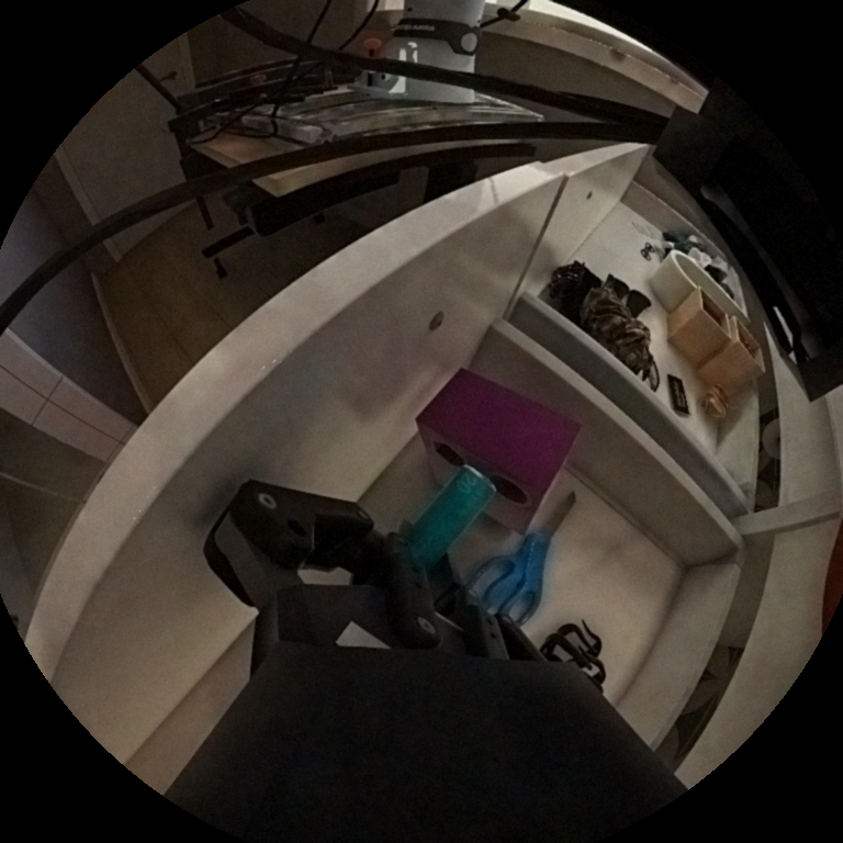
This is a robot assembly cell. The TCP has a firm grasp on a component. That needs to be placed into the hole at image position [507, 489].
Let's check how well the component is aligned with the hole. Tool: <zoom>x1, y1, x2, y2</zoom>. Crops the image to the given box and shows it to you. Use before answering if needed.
<zoom>360, 400, 550, 590</zoom>
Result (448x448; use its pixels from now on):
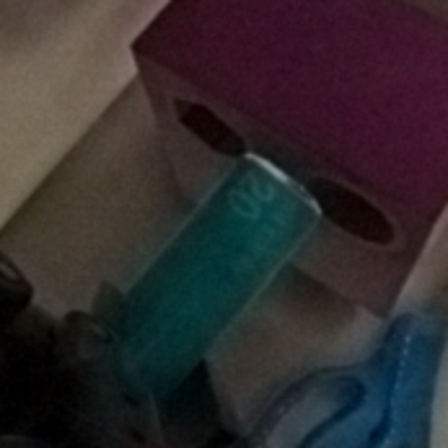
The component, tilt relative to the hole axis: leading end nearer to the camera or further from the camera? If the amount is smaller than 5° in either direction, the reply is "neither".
Nearer
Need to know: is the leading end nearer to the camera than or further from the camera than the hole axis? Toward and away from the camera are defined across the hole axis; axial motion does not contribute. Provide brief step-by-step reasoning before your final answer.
Leading end at (285, 179), hole at (348, 211)
Gap along the axis ≈ 3.3 mm
Pushed straight in, it lands at (293, 169)
Its miss has a component of 4.4 px nearer to the camera
Scale that way ≈ 1.51 px/mm
Offset = 4.4 / 1.51 = 2.9 mm
Answer: Nearer
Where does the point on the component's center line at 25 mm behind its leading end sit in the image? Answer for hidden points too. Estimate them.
(215, 265)
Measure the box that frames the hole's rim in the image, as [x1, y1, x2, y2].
[303, 177, 394, 244]
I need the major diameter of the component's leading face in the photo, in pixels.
95 px
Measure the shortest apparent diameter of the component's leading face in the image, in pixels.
10 px
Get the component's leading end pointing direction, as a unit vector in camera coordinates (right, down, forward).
[0.64, -0.76, 0.12]
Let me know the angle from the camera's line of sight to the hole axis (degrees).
70°
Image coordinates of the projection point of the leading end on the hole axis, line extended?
(340, 223)
